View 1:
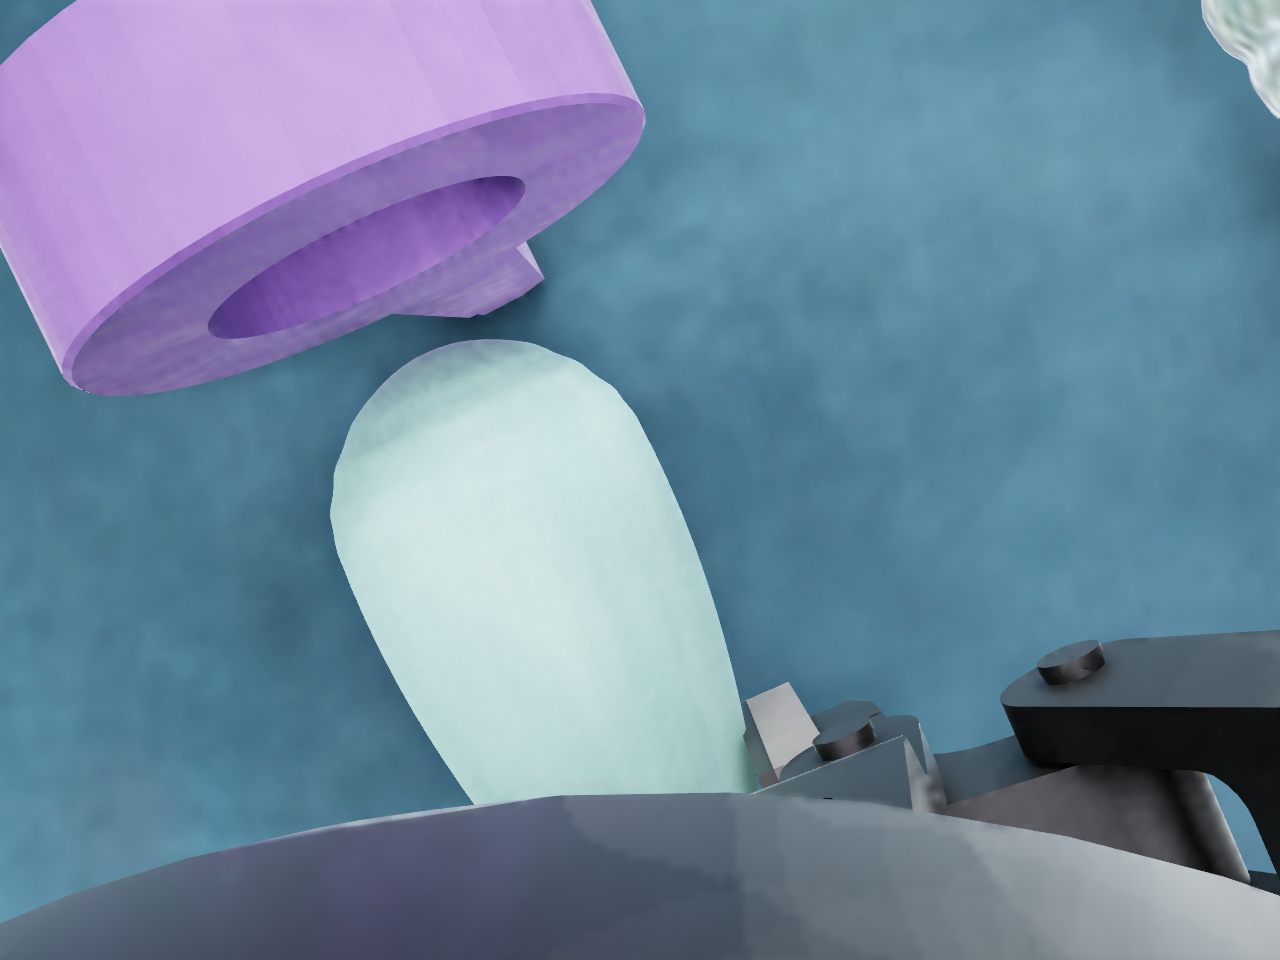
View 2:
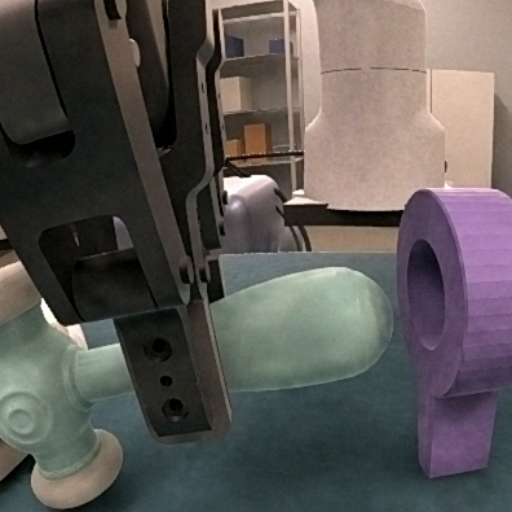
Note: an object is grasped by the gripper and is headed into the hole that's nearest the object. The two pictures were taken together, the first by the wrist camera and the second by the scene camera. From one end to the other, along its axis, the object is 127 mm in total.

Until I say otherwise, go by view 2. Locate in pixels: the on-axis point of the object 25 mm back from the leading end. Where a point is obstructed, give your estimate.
(302, 328)

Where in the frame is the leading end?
(391, 311)

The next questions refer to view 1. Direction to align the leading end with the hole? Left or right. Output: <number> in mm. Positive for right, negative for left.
-1

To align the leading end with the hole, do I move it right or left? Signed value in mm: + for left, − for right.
+1

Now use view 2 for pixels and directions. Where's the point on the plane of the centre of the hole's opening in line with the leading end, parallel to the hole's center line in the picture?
(424, 309)

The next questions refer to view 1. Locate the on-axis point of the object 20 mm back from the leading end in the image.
(514, 538)

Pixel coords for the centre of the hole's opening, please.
(370, 260)

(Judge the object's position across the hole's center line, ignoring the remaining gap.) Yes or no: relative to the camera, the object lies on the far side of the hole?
Yes

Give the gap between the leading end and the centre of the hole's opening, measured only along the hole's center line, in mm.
9

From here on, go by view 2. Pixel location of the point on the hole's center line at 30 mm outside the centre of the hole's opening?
(316, 303)

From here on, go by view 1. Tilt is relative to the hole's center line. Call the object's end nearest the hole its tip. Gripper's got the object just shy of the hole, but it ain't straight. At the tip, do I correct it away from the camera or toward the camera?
Away

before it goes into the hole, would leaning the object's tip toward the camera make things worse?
yes

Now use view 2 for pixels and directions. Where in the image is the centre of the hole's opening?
(424, 293)

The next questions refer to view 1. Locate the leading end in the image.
(427, 352)

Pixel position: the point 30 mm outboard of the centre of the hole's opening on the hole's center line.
(510, 547)

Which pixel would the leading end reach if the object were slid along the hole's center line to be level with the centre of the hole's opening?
(384, 264)

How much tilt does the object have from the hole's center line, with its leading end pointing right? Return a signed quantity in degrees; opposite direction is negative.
+1
